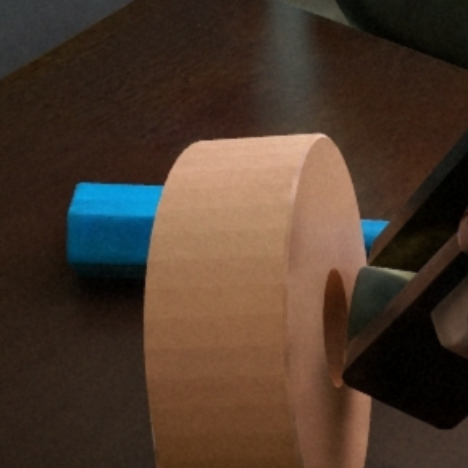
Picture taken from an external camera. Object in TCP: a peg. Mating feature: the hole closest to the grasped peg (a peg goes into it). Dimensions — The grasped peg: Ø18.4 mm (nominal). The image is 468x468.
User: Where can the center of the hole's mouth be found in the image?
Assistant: [336, 327]
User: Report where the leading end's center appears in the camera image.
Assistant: [352, 318]
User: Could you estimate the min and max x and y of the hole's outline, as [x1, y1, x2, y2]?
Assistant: [323, 267, 348, 386]
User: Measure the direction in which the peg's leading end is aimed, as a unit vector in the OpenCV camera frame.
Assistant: [-0.99, -0.14, 0.03]
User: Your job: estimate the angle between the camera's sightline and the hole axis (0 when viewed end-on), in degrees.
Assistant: 77.7°
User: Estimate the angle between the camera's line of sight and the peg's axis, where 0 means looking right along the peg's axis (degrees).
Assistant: 84.7°
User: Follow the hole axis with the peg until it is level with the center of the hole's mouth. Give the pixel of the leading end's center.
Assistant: [340, 318]
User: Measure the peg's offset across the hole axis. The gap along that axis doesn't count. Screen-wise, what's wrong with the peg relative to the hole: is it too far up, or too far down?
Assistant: It's too far up on the screen.
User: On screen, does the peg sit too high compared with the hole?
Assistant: Yes
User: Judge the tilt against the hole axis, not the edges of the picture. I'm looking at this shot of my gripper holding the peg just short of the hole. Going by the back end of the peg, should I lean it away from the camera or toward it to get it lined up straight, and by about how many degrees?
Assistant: Toward the camera, 6.1°
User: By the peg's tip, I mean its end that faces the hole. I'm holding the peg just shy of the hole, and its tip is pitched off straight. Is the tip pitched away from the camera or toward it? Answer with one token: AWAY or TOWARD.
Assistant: TOWARD
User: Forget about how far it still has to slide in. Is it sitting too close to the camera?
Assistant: No
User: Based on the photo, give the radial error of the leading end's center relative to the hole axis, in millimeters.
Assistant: 3.3 mm
